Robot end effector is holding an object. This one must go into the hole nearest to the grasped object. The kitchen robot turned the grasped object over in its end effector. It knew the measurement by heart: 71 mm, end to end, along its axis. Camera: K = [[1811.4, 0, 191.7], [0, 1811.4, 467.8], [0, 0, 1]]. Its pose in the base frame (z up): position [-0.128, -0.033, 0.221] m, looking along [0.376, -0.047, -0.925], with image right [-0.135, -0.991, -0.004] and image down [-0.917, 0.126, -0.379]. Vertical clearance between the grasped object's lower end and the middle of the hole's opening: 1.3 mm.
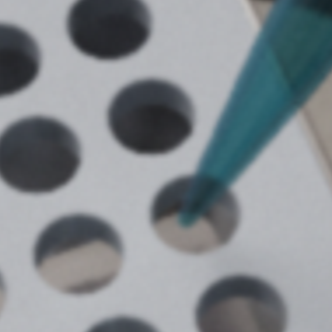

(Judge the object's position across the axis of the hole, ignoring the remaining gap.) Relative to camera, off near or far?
Near
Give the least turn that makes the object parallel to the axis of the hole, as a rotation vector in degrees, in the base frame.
[-16, 6, 0]
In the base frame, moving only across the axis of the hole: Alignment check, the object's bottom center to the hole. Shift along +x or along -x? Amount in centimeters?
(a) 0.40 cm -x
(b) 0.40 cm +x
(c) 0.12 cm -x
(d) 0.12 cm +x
d
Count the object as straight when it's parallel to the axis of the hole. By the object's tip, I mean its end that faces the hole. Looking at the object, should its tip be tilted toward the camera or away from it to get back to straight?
toward
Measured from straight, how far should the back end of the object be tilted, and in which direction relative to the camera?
5°, away from the camera
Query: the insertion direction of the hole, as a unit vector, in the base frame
[0.00, 0.00, -1.00]
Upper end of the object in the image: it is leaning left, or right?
right
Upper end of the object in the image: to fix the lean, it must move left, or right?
left
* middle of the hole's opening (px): (195, 214)
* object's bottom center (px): (185, 220)
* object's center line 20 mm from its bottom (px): (258, 107)
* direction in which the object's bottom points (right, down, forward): [-0.28, 0.30, 0.91]
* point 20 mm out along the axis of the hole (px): (195, 78)
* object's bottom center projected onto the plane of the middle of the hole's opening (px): (185, 228)
